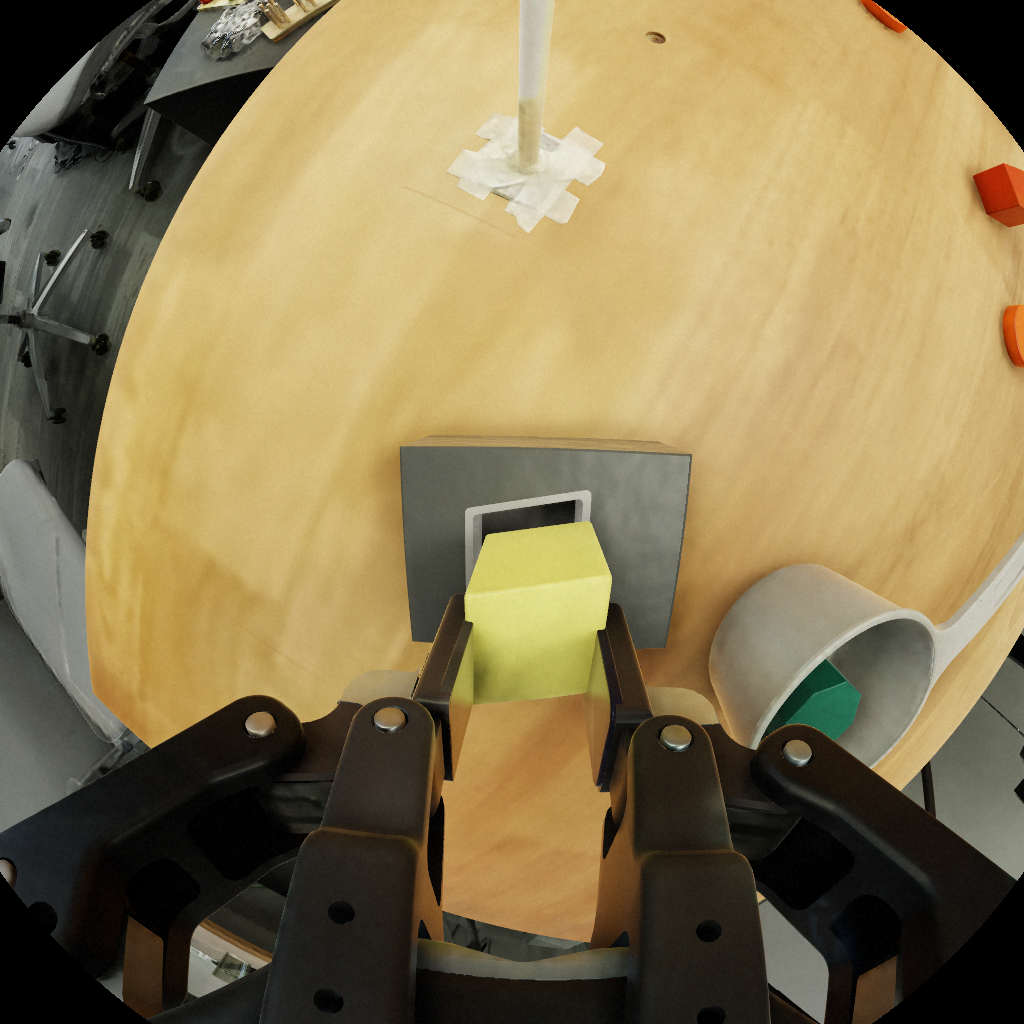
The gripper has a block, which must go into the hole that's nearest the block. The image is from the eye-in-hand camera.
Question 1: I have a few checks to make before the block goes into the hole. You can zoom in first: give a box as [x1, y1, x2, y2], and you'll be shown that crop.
[380, 430, 660, 710]
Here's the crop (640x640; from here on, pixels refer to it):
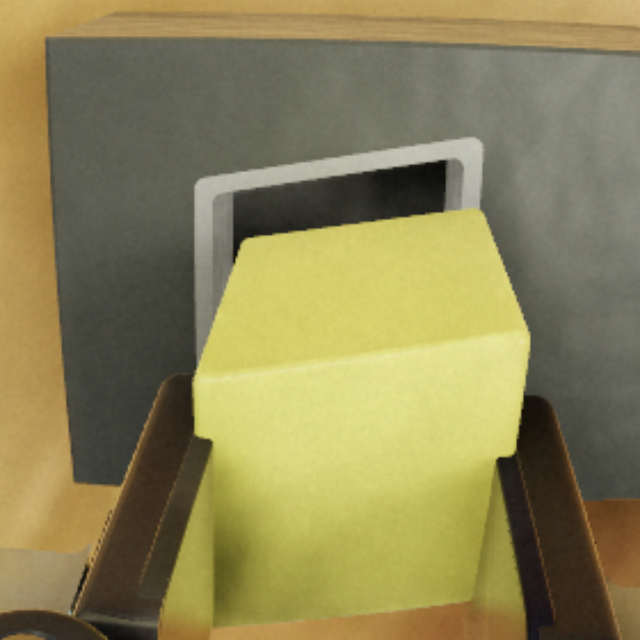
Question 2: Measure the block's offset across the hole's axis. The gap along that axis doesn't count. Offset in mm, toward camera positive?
-2.9 mm
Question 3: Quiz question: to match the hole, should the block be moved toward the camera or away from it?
Toward it
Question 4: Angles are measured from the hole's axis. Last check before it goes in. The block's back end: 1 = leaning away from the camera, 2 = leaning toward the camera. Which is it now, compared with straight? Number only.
1
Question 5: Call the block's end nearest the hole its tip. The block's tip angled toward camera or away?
toward
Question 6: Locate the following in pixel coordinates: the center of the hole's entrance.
[333, 296]
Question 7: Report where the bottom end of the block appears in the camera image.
[358, 331]
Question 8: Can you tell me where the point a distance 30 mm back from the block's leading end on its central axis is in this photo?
[355, 475]
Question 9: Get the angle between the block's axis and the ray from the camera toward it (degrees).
26 degrees
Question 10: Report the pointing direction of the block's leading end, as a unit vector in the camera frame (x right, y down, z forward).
[0.06, -0.30, 0.95]
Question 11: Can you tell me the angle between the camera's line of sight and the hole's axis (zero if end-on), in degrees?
21 degrees
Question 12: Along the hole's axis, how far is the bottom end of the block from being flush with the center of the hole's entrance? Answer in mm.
3.9 mm
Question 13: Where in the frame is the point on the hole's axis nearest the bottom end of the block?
[332, 308]
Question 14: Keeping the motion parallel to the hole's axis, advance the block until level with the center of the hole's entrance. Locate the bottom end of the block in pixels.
[358, 319]
